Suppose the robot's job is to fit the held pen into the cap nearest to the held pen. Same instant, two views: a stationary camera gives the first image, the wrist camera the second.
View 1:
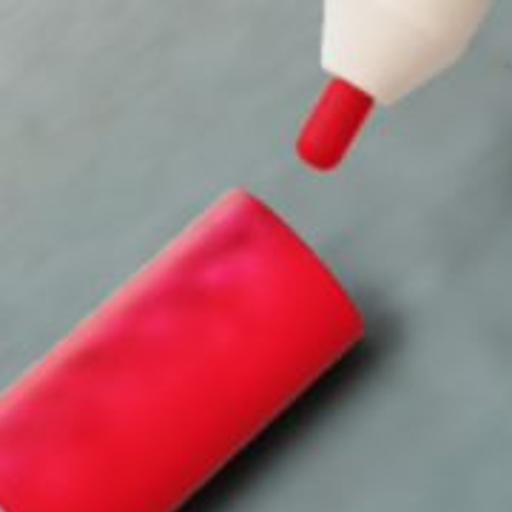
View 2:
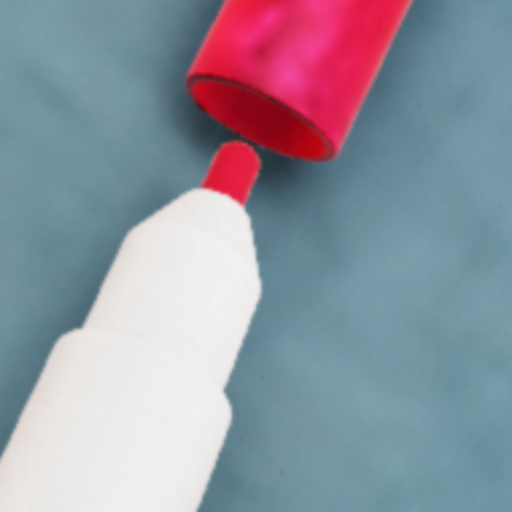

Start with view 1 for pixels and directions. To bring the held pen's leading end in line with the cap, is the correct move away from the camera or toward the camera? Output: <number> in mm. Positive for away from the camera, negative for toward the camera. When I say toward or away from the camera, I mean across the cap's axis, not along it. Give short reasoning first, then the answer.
View 1: leading end at (309, 165), cap at (299, 260)
View 2: leading end at (242, 149), cap at (259, 120)
Let g be the gap along the axis, d the offset away from view 1's camera, and s the offset downward in view 1
s ≈ -5.0 mm
In view 1 it looks 5.6 mm out along the axis: 0.99 g - 0.16 d = 5.6
In view 2 it looks -0.2 mm across the axis (right is positive): 0.79 d - 0.61 s = -0.2
Solving: g = 5.0 mm, d = -4.1 mm
Answer: 4.1
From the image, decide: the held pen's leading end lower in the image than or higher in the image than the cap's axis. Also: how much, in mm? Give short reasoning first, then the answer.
Leading end at (309, 165), cap at (299, 260)
Gap along the axis ≈ 5.0 mm
Pushed straight in, it lands at (263, 207)
Its miss has a component of 63.3 px up in the image
Scale that way ≈ 12.76 px/mm
Offset = 63.3 / 12.76 = 5.0 mm
Answer: Higher, 5.0 mm
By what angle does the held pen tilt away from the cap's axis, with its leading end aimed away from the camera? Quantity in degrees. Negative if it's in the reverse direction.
11
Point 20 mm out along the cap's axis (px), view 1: (479, 94)
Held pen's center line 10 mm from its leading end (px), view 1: (373, 53)
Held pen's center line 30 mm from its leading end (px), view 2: (112, 453)
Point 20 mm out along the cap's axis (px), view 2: (161, 317)
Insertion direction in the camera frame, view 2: [0.44, -0.82, 0.36]
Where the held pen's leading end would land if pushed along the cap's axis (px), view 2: (266, 100)
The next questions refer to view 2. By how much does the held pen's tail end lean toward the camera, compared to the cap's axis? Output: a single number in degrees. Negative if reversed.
20
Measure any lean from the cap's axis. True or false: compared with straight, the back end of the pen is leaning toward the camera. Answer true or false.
true
